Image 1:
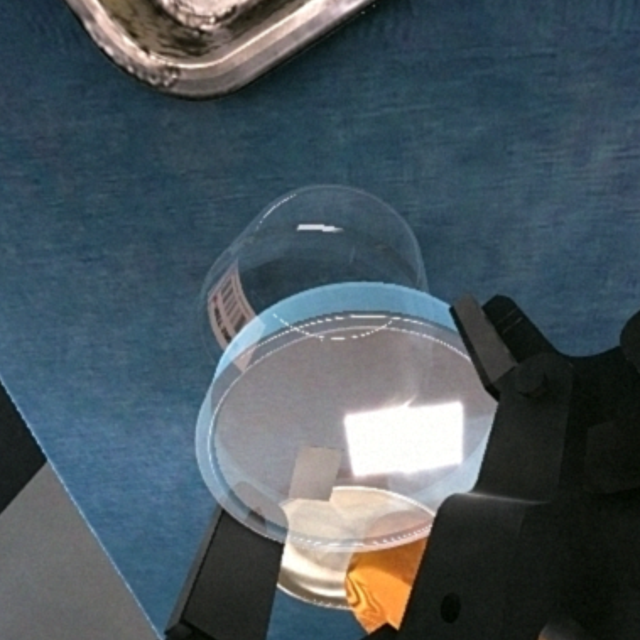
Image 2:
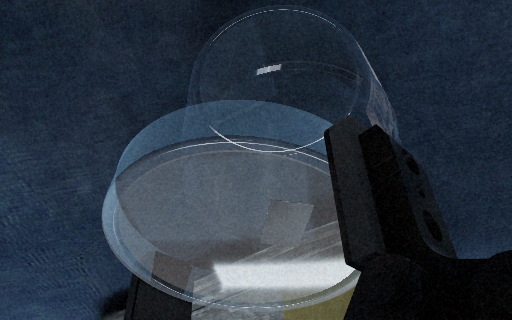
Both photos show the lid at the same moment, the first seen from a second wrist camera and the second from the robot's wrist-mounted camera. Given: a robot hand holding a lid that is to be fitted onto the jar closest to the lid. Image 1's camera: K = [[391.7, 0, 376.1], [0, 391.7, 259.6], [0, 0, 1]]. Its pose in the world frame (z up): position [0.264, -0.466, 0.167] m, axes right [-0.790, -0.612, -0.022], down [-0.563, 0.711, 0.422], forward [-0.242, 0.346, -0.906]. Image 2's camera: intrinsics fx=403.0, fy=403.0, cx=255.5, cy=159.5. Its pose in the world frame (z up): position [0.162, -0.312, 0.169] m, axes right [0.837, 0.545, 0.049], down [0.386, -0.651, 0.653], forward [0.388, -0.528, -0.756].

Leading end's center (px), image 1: (359, 409)
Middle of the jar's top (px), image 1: (309, 360)
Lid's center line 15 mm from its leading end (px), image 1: (361, 452)
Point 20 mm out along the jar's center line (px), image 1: (296, 407)
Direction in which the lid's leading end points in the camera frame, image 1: [-0.08, -0.39, 0.92]
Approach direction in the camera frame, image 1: [0.02, -0.42, 0.91]
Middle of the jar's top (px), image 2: (294, 183)
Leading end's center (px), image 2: (247, 207)
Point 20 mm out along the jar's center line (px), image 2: (301, 227)
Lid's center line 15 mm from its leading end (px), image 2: (243, 246)
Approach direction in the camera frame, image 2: [-0.05, -0.65, 0.76]
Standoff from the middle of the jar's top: 14.7 mm
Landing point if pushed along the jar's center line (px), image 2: (245, 176)
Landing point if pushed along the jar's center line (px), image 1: (362, 375)

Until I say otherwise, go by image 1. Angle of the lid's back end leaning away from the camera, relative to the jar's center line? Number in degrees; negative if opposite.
-3

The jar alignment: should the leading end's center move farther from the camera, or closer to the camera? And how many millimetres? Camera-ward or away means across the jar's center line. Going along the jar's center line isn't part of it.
Closer, 2.8 mm

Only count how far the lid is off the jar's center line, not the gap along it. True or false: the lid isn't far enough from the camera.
False

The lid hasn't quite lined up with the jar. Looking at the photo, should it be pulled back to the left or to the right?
It should be pulled back to the left.

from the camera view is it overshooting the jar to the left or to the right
to the right

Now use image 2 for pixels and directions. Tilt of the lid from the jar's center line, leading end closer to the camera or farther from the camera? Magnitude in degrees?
Closer, 2 deg

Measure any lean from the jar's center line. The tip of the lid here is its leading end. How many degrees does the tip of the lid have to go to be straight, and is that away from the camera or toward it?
2°, away from the camera
